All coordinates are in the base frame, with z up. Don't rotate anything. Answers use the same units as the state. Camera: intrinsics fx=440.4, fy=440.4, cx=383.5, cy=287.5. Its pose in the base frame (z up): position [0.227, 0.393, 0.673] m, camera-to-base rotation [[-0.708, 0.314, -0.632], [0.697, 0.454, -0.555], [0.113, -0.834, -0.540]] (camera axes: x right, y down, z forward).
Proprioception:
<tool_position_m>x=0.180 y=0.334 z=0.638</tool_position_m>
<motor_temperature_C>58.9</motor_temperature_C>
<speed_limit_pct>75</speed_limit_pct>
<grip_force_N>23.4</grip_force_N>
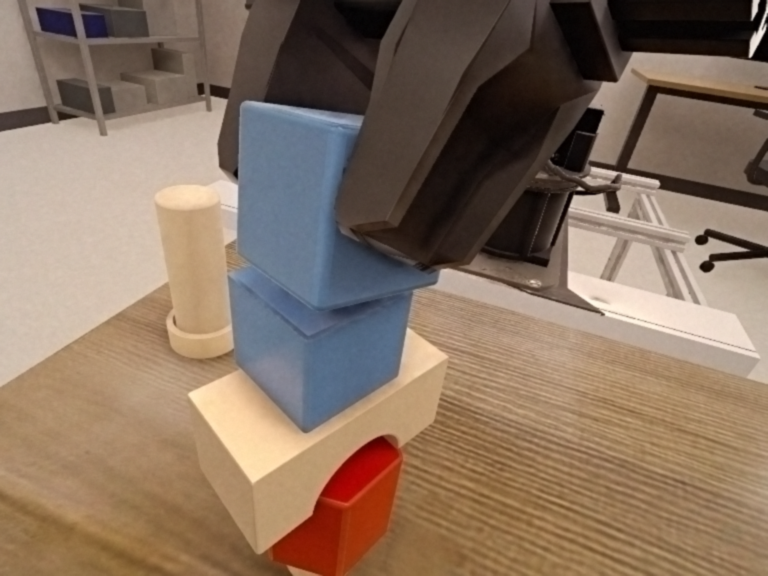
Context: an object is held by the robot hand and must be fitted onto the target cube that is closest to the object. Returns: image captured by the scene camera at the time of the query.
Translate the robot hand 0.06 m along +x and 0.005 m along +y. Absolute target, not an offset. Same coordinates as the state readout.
x=0.240 y=0.339 z=0.638
